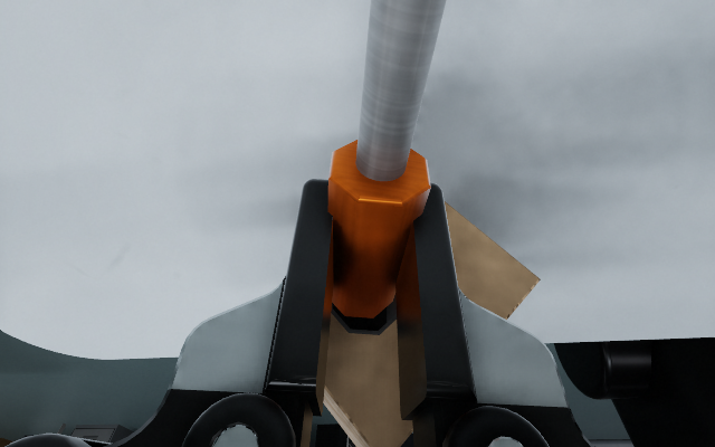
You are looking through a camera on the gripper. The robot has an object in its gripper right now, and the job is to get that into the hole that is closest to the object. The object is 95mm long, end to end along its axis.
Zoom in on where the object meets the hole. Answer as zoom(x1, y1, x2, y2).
zoom(140, 50, 510, 420)
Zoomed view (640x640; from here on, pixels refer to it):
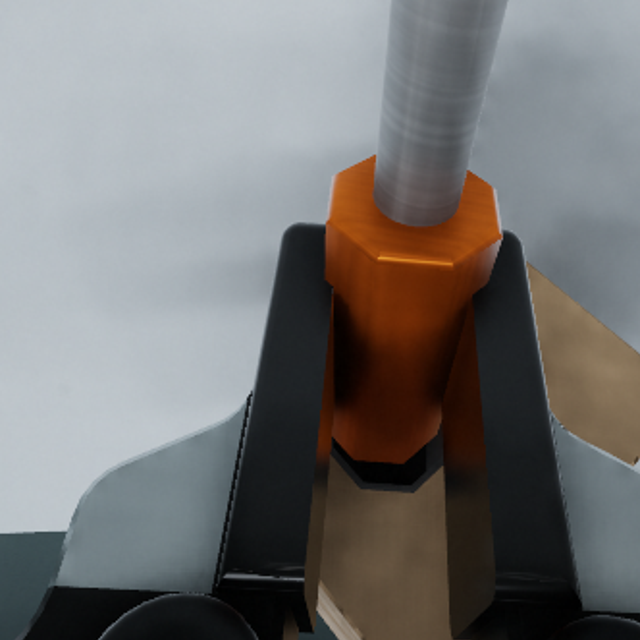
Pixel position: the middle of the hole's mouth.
(389, 429)
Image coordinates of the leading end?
(380, 412)
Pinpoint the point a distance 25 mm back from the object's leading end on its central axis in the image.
(398, 301)
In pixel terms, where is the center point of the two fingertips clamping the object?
(395, 280)
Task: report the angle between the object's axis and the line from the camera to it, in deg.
30
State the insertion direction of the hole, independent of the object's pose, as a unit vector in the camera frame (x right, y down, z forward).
[-0.09, 0.55, 0.83]
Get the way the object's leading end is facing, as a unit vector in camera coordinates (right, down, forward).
[-0.08, 0.64, 0.76]
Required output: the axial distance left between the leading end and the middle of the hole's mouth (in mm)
9.9
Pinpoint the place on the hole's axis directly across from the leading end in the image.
(396, 404)
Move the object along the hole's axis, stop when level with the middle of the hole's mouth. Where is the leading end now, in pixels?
(374, 437)
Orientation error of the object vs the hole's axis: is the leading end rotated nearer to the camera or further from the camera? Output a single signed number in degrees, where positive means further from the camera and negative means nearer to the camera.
-6
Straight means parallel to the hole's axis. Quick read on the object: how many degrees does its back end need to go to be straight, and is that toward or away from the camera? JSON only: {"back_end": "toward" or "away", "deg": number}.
{"back_end": "toward", "deg": 6}
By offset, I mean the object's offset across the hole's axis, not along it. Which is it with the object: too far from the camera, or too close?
Too close to the camera, 2.0 mm.
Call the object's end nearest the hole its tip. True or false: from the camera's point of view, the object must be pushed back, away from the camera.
True
